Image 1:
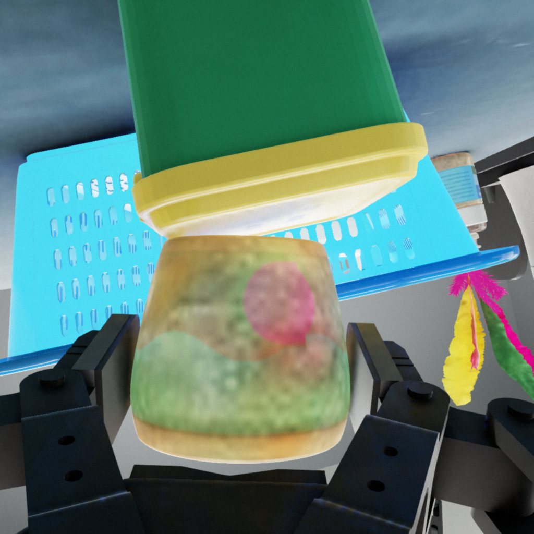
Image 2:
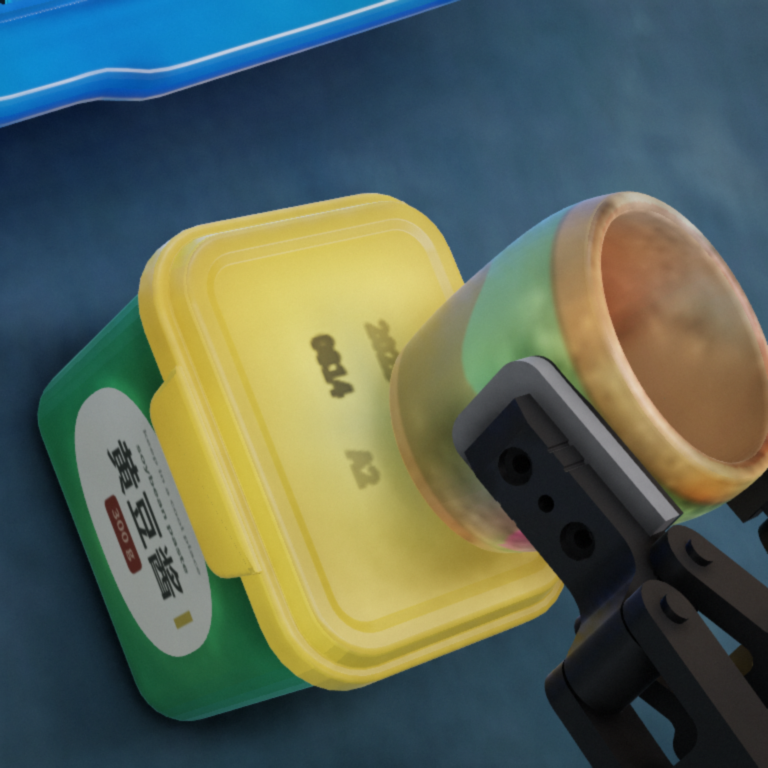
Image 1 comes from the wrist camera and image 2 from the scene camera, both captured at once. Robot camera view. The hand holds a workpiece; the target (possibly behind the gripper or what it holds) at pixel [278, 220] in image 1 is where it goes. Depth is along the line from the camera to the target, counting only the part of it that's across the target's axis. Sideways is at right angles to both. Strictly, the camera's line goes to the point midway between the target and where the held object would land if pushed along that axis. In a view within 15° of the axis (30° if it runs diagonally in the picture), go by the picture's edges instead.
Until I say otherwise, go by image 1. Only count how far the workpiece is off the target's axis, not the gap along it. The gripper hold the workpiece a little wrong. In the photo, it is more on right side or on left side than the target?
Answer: Left side
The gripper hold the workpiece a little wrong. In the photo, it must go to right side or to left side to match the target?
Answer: Right side
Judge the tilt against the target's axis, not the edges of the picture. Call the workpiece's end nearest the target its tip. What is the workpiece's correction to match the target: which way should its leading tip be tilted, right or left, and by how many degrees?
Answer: Left, 13.8 degrees
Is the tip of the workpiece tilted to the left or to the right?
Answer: The tip is tilted to the right.
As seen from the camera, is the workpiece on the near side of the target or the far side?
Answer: near
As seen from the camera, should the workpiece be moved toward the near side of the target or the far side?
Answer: far
